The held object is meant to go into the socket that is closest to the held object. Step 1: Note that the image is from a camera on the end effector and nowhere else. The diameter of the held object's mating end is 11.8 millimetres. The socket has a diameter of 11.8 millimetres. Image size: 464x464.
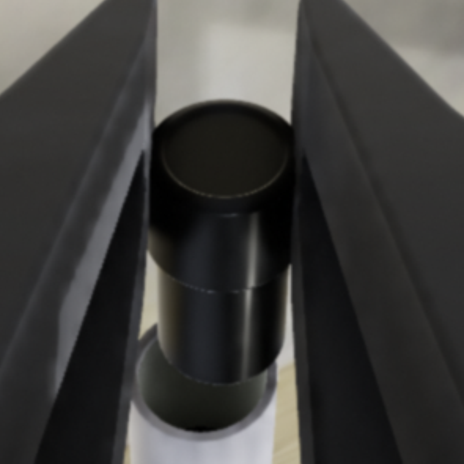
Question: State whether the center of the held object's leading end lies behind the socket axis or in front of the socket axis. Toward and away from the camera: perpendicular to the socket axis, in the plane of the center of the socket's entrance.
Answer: behind
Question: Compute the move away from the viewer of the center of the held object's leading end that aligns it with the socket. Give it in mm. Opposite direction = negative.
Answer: -1.9
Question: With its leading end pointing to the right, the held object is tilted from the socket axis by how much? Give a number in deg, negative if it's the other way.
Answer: 0
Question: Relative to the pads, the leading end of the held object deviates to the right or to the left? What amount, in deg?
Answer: 1° right
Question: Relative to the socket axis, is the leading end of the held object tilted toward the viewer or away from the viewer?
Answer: toward
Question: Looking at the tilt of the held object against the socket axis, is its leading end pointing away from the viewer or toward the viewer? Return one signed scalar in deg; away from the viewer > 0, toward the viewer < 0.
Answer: -4
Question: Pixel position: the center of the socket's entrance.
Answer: (202, 371)
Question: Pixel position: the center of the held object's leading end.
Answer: (221, 334)
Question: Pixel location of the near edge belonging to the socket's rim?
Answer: (201, 431)
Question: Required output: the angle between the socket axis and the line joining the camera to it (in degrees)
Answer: 33
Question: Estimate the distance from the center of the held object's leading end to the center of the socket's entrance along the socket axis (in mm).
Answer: 3.0
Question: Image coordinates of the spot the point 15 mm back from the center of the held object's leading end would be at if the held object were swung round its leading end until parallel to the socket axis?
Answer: (224, 232)
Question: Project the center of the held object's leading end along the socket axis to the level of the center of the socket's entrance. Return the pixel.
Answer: (221, 353)
